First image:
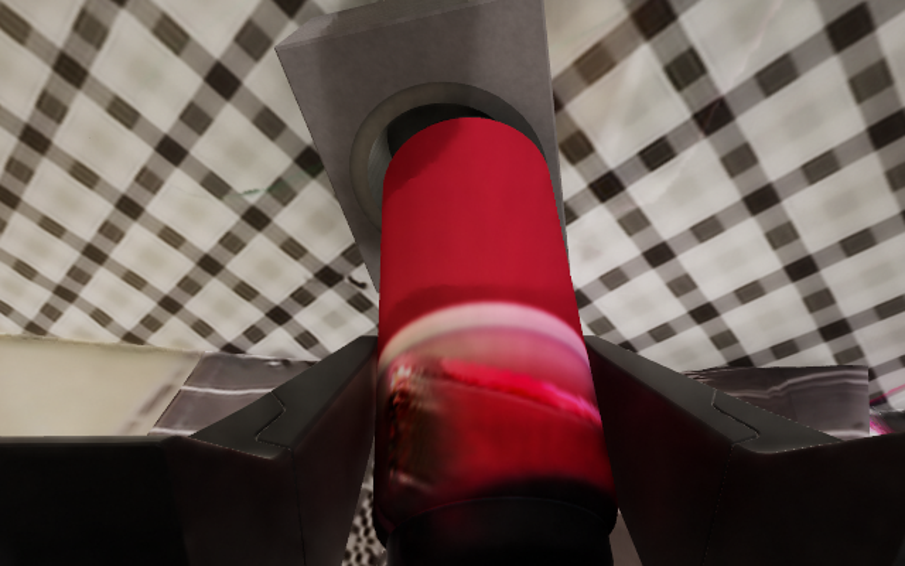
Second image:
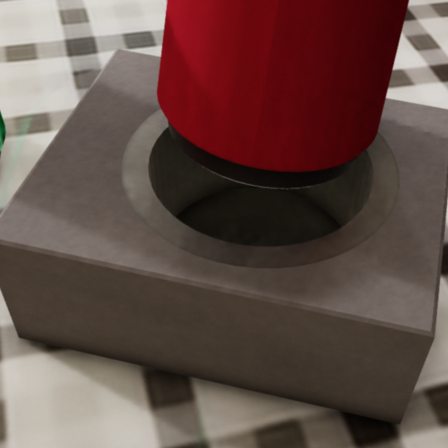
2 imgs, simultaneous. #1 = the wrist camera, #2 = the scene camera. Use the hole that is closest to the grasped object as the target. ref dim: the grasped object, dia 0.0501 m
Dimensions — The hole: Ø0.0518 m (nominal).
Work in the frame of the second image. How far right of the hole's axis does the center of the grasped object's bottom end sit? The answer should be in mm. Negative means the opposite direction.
0.1
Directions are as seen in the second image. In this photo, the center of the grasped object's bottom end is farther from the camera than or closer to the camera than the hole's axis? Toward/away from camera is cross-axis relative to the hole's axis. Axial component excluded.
Farther
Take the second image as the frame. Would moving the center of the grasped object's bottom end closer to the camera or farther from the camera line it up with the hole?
Closer
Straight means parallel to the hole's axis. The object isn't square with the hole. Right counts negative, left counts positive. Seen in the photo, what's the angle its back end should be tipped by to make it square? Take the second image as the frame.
5.8°
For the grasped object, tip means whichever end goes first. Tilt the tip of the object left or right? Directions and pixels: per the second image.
Right
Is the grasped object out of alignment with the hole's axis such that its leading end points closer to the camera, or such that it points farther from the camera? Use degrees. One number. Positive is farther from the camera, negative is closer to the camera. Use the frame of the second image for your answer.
-5.7
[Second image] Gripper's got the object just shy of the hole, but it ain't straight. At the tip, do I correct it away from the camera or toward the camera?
Away
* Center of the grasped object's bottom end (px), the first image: [465, 182]
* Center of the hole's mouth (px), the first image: [447, 183]
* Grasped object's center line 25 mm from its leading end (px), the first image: [469, 231]
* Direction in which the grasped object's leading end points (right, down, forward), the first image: [-0.03, -0.69, 0.73]
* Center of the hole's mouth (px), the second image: [262, 164]
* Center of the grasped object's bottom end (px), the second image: [264, 132]
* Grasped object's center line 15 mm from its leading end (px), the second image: [274, 73]
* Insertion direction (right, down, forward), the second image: [-0.06, 0.65, 0.76]
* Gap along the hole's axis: 3.9 mm
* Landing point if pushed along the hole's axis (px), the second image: [263, 145]
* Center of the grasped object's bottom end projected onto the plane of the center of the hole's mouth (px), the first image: [466, 176]
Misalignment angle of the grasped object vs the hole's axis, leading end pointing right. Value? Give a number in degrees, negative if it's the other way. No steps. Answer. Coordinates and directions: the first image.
-8.0
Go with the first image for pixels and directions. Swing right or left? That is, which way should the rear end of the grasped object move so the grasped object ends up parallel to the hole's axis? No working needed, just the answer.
Left
